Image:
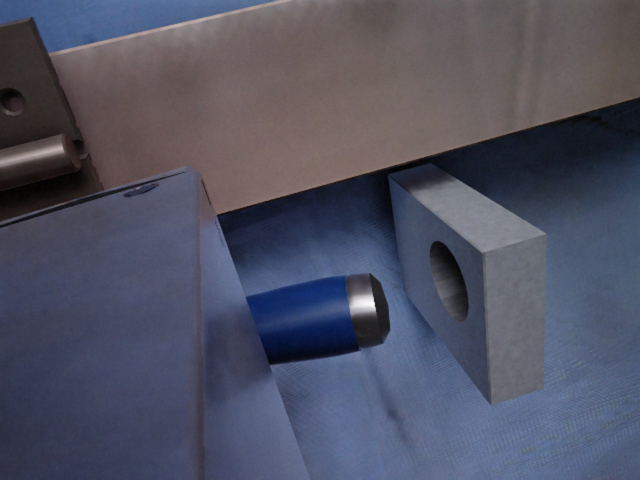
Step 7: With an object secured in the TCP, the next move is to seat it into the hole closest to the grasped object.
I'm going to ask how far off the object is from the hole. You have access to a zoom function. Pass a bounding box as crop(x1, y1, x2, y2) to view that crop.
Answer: crop(190, 110, 560, 480)
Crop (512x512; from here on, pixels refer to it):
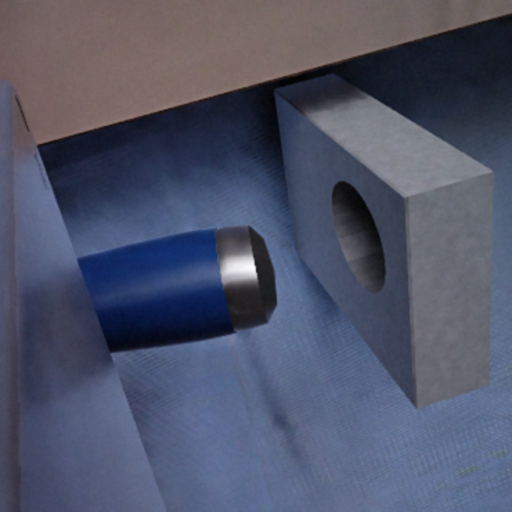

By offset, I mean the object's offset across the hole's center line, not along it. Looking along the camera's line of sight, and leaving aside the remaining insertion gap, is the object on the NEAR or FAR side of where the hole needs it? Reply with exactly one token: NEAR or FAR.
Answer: NEAR

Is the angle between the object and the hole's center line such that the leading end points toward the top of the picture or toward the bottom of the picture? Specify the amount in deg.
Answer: 6 degrees down

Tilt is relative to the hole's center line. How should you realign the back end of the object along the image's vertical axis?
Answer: Tilt it down

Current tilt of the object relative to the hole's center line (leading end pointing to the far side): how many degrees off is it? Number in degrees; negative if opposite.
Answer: -13

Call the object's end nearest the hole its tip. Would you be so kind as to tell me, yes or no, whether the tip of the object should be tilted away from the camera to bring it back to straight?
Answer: Yes
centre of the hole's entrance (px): (356, 236)
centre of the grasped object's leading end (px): (274, 270)
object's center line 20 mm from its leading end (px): (194, 285)
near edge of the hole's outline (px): (377, 230)
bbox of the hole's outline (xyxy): [331, 180, 385, 292]
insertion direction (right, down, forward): [0.96, -0.26, 0.12]
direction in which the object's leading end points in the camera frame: [0.97, -0.20, -0.12]
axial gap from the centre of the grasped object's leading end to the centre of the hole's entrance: 27.6 mm
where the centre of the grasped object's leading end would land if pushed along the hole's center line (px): (378, 239)
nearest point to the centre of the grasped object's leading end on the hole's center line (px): (260, 265)
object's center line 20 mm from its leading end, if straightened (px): (196, 293)
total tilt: 14 degrees
